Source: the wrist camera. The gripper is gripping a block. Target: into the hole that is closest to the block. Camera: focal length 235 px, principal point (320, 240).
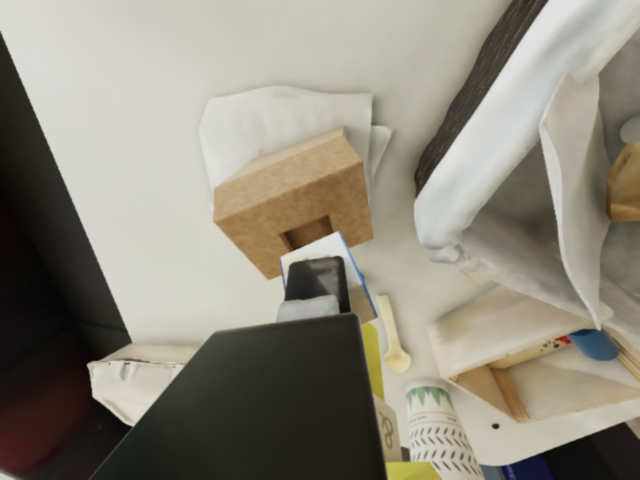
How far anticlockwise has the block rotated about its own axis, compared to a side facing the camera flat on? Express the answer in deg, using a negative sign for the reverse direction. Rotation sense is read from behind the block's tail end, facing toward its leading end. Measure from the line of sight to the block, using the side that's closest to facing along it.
7.9
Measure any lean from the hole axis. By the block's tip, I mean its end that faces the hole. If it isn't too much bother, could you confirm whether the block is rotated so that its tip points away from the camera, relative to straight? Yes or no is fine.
Yes
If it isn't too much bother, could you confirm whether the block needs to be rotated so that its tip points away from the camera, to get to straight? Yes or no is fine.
No
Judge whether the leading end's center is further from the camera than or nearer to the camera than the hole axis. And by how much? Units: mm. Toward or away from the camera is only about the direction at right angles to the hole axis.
16 mm nearer
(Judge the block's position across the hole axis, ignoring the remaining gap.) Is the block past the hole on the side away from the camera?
No
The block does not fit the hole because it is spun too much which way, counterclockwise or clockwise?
counterclockwise
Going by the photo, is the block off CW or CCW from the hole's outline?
It's off 3.0° CCW.
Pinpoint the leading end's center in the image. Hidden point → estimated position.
(319, 262)
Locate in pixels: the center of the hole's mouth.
(311, 240)
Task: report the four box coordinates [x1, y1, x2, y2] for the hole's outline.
[278, 213, 339, 262]
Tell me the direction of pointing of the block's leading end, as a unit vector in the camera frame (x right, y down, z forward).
[-0.24, -0.65, 0.72]
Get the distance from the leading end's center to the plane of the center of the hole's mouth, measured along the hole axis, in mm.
29
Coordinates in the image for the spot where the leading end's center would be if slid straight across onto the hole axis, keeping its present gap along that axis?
(324, 279)
